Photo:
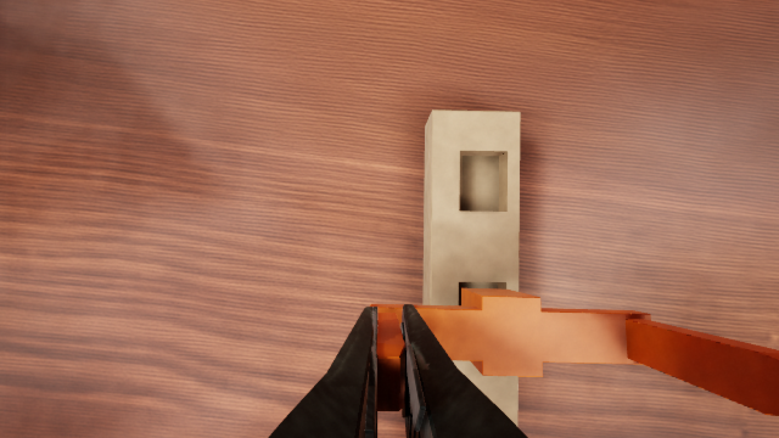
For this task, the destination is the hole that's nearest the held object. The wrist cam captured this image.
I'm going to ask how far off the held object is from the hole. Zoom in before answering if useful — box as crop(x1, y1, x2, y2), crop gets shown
crop(380, 168, 650, 438)
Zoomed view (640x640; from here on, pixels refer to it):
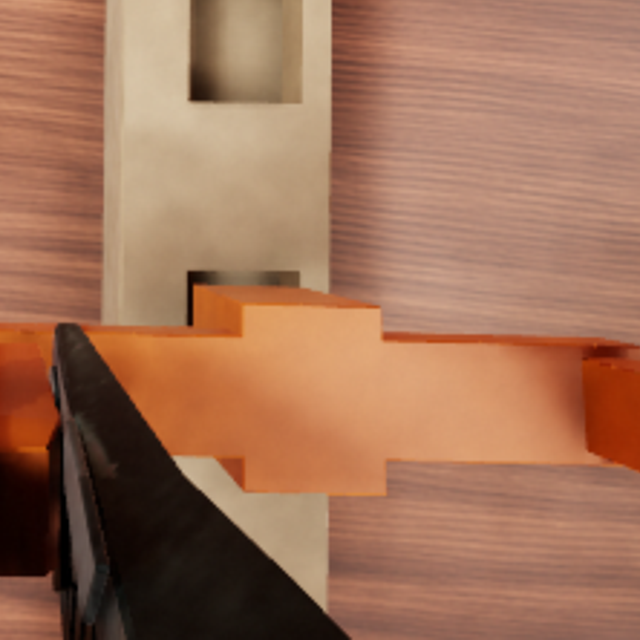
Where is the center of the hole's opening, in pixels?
[243, 343]
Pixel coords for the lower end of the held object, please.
[249, 359]
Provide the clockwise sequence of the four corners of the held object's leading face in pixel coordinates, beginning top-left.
[192, 284], [304, 287], [306, 436], [192, 434]
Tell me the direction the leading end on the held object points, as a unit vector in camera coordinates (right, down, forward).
[-0.03, 0.12, 0.99]
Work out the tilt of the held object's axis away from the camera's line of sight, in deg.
20°
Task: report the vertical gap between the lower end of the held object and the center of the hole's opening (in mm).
7 mm
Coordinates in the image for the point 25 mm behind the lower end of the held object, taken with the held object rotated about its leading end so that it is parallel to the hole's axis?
[299, 407]
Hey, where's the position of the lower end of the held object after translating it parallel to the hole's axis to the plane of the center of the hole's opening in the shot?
[238, 349]
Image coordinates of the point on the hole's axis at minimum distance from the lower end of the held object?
[254, 353]
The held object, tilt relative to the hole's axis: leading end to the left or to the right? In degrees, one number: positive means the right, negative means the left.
0
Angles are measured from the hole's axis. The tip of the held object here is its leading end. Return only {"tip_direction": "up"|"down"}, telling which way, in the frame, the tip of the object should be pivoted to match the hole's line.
{"tip_direction": "up"}
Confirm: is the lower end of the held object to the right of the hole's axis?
No
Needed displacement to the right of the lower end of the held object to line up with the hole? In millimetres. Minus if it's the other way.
1
